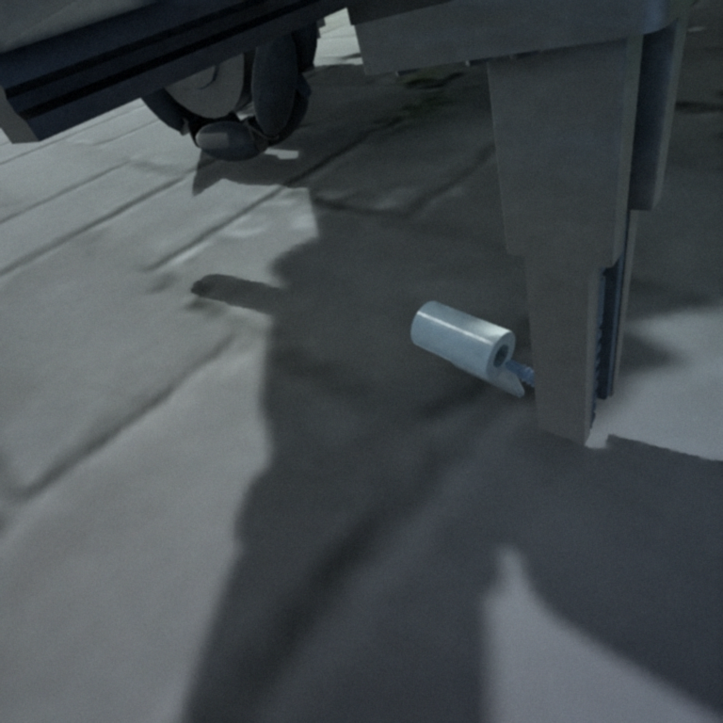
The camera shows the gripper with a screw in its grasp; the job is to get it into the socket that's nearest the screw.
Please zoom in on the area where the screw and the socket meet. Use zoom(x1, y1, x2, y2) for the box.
zoom(460, 320, 560, 420)
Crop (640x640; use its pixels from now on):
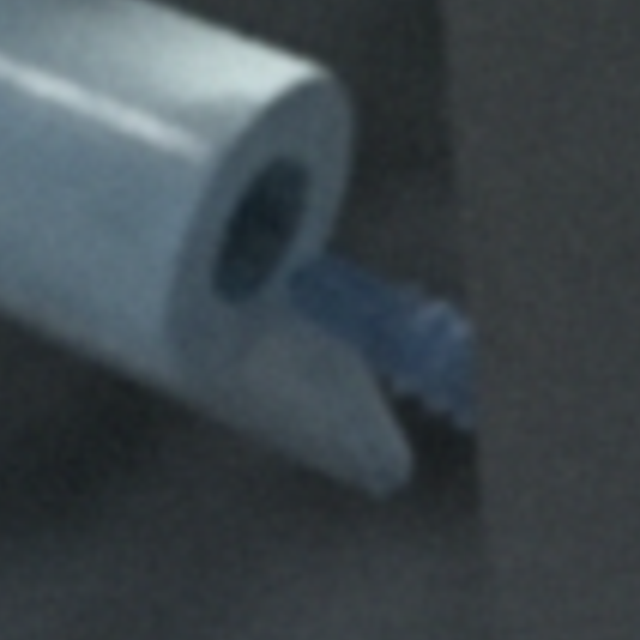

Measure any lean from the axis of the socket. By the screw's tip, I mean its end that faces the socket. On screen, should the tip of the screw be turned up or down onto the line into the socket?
down

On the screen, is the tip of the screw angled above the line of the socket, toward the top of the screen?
Yes

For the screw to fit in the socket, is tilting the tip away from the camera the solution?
Yes

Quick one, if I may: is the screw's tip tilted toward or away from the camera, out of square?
Toward

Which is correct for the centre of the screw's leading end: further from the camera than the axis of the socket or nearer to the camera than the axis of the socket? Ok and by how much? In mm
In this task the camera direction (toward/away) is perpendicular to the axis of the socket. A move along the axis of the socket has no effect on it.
Further, 3.9 mm

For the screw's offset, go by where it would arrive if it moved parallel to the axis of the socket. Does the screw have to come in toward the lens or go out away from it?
in

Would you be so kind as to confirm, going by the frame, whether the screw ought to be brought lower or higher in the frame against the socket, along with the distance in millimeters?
Higher, 1.3 mm

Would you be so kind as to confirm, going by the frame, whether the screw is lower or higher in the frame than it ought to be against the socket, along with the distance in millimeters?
Lower, 1.3 mm

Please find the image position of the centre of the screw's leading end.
(281, 269)

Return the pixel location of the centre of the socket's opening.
(261, 230)

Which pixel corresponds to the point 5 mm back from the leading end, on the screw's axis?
(377, 322)

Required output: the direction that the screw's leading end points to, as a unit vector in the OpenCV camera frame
[-0.73, -0.48, 0.49]

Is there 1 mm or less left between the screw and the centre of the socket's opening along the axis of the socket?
Yes

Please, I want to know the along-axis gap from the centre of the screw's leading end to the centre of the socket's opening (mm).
0.0 mm

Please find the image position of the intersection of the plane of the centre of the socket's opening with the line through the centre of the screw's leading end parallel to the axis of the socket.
(280, 268)

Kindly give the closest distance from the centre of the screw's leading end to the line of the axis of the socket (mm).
4.1 mm
